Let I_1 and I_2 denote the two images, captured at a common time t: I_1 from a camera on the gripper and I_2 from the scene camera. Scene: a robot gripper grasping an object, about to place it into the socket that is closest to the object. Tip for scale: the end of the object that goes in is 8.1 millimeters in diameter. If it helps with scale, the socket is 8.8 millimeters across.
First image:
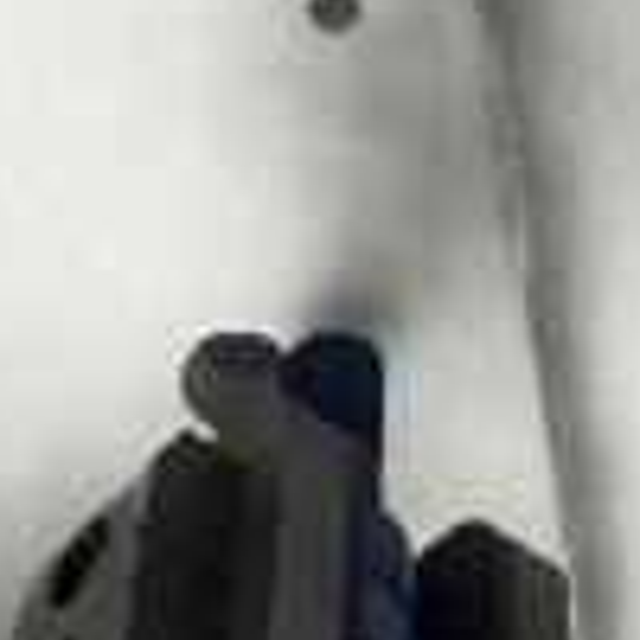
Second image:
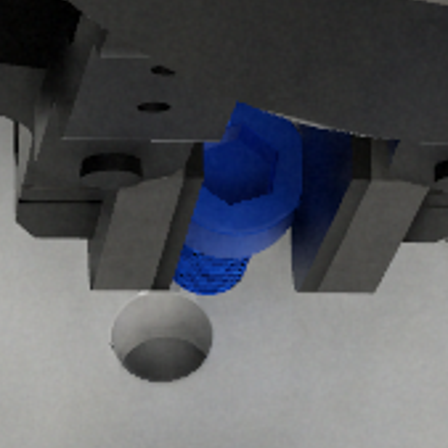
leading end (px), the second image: (203, 253)
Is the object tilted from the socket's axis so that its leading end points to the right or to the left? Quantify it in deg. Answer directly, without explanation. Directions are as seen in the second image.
left, 7°
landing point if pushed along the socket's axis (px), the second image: (204, 266)
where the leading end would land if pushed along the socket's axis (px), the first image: (333, 352)
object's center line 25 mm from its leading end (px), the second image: (232, 174)
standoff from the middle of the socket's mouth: 2.5 mm
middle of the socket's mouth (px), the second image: (161, 335)
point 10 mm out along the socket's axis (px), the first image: (230, 445)
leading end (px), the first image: (332, 367)
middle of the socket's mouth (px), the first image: (237, 383)
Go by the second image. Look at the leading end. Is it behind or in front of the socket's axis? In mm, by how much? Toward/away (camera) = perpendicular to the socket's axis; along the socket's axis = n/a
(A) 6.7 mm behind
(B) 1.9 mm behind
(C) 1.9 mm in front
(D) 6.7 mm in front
A
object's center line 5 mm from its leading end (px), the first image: (330, 410)
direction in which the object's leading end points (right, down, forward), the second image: [-0.12, 0.25, 0.96]
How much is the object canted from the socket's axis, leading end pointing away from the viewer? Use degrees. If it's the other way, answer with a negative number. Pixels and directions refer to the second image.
11
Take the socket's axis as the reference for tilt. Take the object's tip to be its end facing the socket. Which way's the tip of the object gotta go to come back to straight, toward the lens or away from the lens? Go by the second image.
Toward
